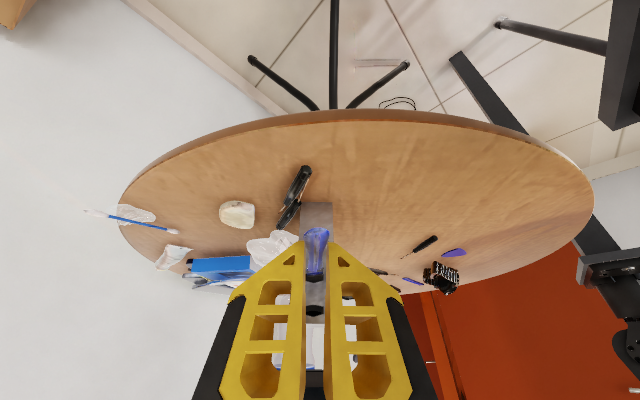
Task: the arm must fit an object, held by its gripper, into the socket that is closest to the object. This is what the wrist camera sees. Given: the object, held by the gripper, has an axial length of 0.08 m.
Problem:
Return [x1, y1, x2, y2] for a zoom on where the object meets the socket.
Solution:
[280, 220, 380, 320]
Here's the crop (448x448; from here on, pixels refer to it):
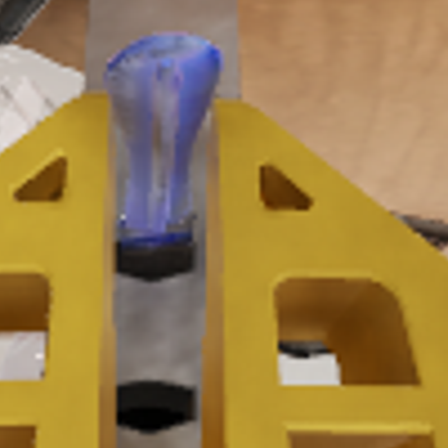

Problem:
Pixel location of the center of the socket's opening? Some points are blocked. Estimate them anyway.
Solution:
(151, 258)

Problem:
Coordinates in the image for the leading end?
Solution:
(156, 238)

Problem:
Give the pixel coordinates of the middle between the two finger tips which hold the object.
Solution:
(161, 116)

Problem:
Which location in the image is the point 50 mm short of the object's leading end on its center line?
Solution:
(161, 151)

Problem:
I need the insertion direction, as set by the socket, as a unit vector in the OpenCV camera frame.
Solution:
[-0.03, 0.55, 0.84]

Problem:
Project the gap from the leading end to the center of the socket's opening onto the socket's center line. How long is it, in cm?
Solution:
Can't tell exactly when looking along the axis: probably 0.00 to 1.50 cm. A look from the side would settle it.

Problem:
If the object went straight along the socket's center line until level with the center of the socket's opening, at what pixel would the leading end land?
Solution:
(156, 239)

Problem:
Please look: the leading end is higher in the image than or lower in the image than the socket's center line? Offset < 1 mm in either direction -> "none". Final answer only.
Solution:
Higher

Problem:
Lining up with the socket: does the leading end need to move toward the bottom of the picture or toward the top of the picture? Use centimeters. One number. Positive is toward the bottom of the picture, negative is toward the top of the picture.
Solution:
0.29

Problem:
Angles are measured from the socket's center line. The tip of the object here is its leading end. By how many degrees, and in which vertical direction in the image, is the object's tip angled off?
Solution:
3° up

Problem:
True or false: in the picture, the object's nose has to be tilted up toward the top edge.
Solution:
False

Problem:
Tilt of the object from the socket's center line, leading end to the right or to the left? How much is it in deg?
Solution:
0°

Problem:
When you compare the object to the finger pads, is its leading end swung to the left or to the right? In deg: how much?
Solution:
0°

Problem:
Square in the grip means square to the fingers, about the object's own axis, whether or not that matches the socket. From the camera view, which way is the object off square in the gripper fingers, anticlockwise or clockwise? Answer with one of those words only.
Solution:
anticlockwise

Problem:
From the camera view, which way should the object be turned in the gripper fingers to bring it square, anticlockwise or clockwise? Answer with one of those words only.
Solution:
clockwise
